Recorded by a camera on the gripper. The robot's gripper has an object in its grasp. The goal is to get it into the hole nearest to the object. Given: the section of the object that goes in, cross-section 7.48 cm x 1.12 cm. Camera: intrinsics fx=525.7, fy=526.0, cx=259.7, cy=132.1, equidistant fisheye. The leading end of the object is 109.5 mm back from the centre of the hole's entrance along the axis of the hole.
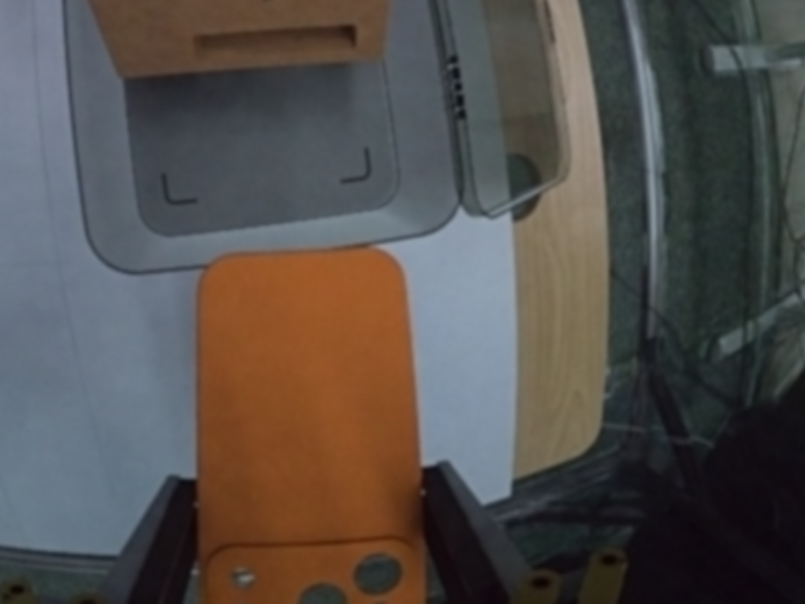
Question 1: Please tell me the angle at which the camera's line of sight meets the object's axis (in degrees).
73.3°

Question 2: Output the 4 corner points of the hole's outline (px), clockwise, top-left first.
(191, 35), (357, 24), (355, 48), (197, 59)

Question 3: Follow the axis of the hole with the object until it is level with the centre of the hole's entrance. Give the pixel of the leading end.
(285, 44)

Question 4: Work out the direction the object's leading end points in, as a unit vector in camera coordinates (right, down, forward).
[-0.02, -0.87, 0.50]

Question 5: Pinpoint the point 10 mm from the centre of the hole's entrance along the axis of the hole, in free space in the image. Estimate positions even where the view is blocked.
(276, 56)

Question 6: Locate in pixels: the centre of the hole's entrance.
(275, 41)

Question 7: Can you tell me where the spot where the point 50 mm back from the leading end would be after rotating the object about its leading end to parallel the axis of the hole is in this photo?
(307, 387)

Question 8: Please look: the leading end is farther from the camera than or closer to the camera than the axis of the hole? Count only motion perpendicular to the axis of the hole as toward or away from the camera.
farther

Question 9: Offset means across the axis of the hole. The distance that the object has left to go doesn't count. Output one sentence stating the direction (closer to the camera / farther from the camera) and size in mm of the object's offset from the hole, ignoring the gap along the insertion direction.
The object is 2.5 mm farther from the camera.

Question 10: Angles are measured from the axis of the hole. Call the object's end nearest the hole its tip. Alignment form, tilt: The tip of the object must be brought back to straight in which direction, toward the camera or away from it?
The tip must be brought back 6.9° away from the camera.

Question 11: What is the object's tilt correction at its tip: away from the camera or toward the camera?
The tip needs 6.9° away from the camera.

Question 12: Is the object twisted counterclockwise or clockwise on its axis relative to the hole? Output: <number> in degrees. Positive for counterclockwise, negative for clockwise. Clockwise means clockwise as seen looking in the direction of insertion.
-0.5

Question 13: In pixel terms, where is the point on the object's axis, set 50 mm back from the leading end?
(306, 388)
